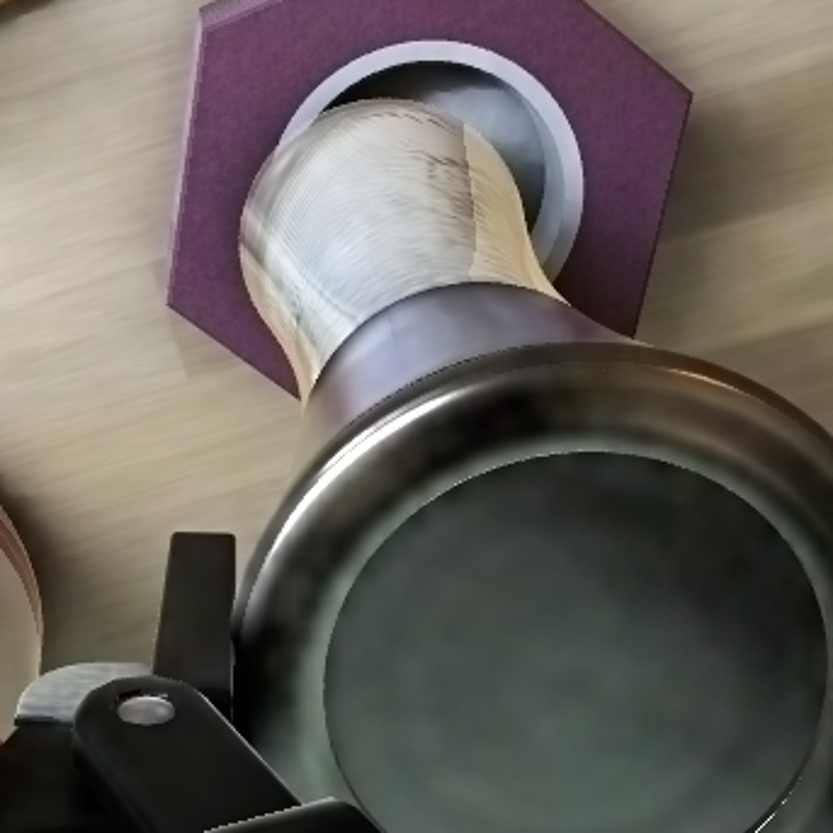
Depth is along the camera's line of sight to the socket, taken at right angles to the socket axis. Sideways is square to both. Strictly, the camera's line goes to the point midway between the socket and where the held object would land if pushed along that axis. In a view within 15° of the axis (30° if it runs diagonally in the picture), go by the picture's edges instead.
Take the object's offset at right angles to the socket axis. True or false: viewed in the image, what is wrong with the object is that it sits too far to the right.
False

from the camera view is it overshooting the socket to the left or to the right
to the left

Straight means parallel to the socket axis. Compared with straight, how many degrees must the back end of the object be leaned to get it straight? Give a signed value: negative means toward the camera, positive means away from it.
+3.8°

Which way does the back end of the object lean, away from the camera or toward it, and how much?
Toward the camera, 3.8 degrees.

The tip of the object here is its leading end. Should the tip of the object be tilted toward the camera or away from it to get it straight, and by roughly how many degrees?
Toward the camera, 3.8°
